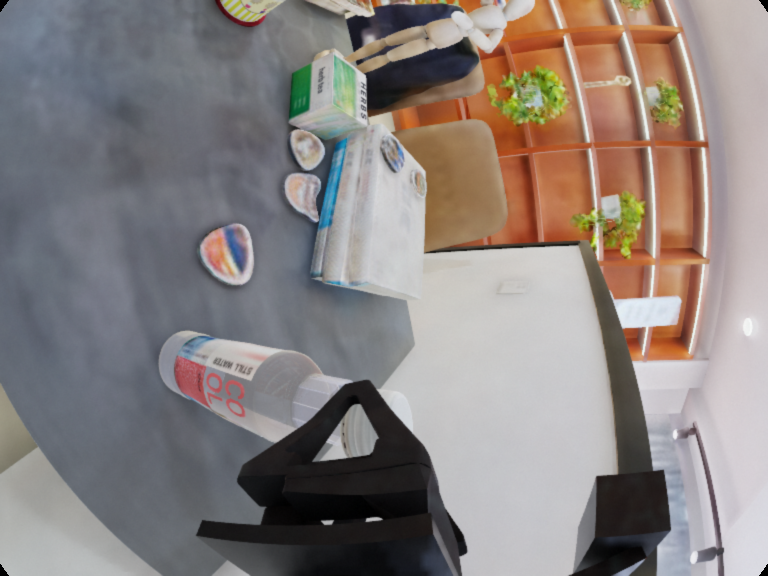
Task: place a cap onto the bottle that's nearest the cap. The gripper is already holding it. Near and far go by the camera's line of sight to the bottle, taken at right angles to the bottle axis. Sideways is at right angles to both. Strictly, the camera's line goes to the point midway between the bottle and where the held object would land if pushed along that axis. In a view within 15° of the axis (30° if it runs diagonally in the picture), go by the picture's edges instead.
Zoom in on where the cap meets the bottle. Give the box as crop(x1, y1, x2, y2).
crop(270, 350, 420, 500)
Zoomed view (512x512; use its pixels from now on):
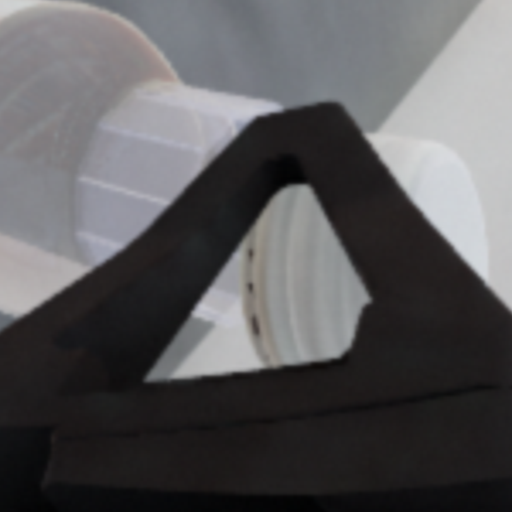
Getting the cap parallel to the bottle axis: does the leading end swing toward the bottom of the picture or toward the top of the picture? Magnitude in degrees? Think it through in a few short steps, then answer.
Leading end at x=300, y=268
10 mm back along its center line: x=359, y=270
If it were straight, that would be at x=355, y=282
The difference has a component of 12.7 px toward the top of the picture
At about 6.43 px/mm, that's 12.7 / 6.43 = 2.0 mm
Its rear end leans asin(2.0 / 10) = 12° that way, so its leading end points toward the bottom of the picture
Answer: up, 12°
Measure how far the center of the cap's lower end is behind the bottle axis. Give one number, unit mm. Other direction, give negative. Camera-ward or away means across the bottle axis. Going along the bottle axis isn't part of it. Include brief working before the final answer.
Leading end at x=300, y=268, bottle at x=253, y=215
Gap along the axis ≈ 5.7 mm
Pushed straight on, it lands at x=271, y=261
Its miss has a component of 28.2 px away from the viewer
Scale that way ≈ 3.67 px/mm
Offset = 28.2 / 3.67 = 7.7 mm
Answer: 7.7
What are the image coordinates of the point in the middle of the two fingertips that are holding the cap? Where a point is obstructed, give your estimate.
x=350, y=215
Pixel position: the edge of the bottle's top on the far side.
x=314, y=232
